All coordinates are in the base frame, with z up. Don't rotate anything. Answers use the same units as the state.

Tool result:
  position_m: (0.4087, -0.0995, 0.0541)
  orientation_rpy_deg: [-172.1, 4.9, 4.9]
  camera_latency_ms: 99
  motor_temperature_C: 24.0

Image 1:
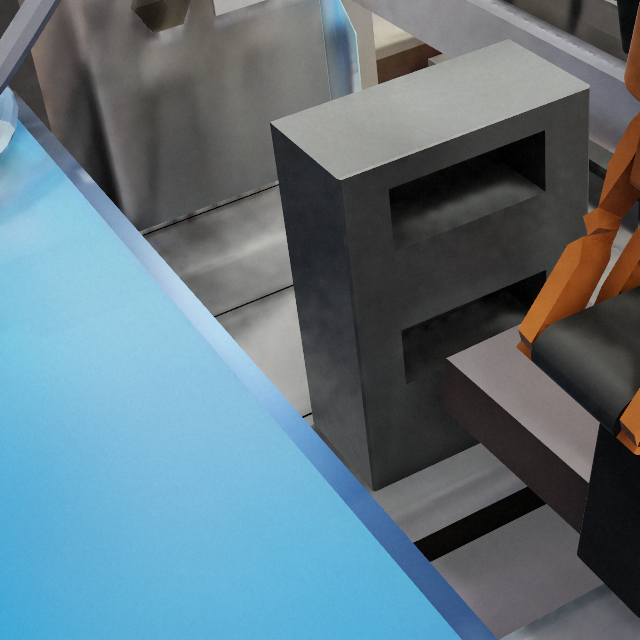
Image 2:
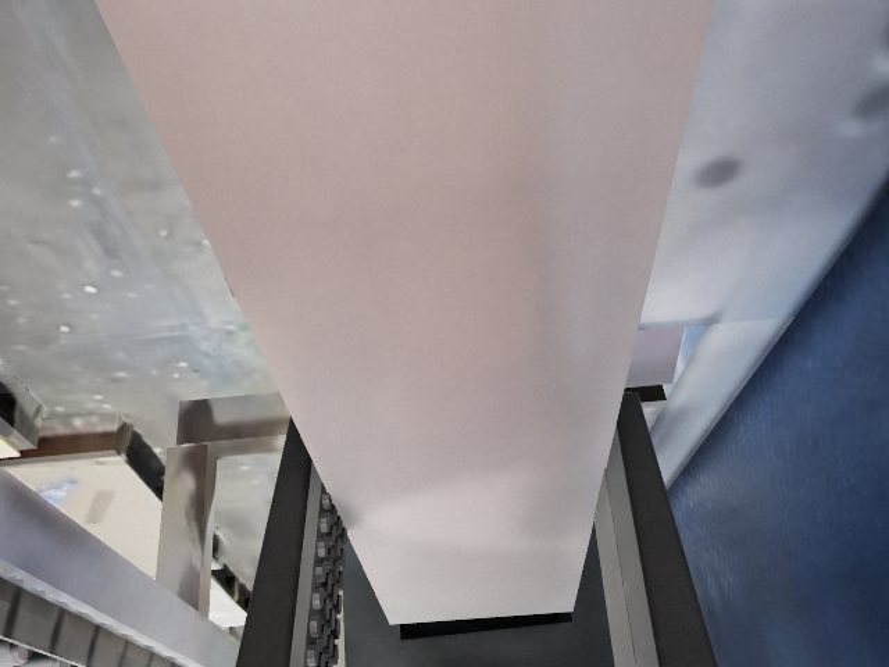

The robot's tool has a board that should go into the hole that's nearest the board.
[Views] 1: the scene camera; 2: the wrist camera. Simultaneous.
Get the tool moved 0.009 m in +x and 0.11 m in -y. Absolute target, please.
(0.4177, -0.2095, 0.0541)
